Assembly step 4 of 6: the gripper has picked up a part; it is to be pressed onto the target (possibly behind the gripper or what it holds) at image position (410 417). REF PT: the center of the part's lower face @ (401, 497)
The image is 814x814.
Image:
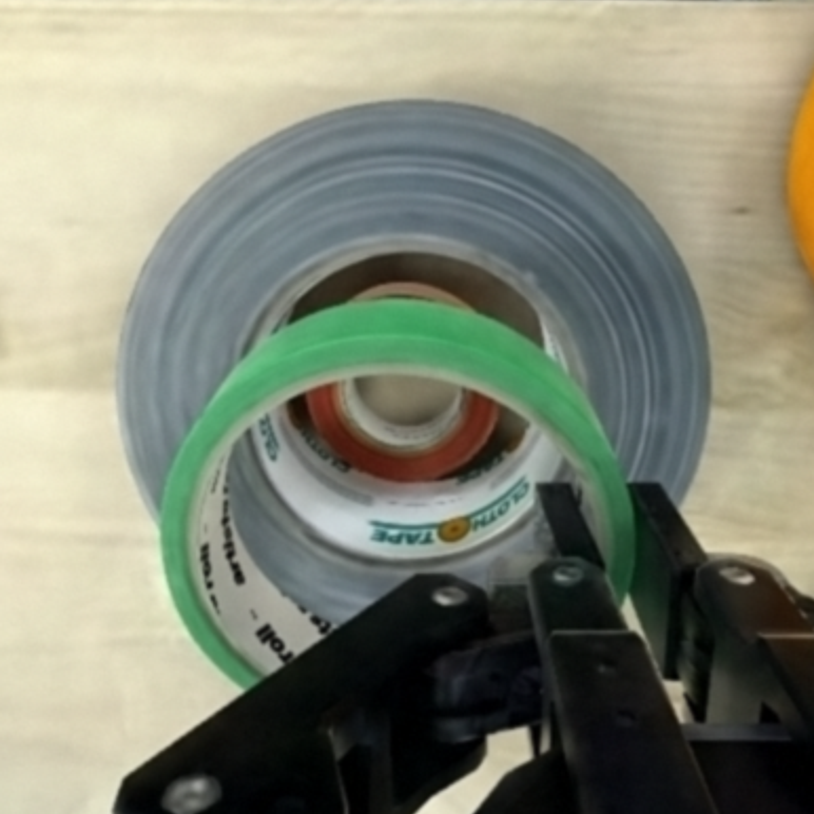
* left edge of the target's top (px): (112, 379)
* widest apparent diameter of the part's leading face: 418 px
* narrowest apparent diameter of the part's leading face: 362 px
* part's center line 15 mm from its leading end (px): (397, 533)
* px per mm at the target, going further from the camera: 4.0
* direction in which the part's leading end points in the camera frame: [0.03, -0.39, 0.92]
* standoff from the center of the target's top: 18 mm
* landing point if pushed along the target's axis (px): (405, 466)
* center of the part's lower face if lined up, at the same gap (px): (407, 444)
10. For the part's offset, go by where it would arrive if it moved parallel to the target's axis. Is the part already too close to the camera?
No
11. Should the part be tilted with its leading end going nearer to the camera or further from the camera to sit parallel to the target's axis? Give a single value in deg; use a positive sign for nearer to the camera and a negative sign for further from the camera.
-4.5
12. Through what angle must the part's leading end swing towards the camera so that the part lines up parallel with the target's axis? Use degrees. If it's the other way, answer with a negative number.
-4.5
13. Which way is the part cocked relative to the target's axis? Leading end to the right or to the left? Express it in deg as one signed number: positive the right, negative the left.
-0.7
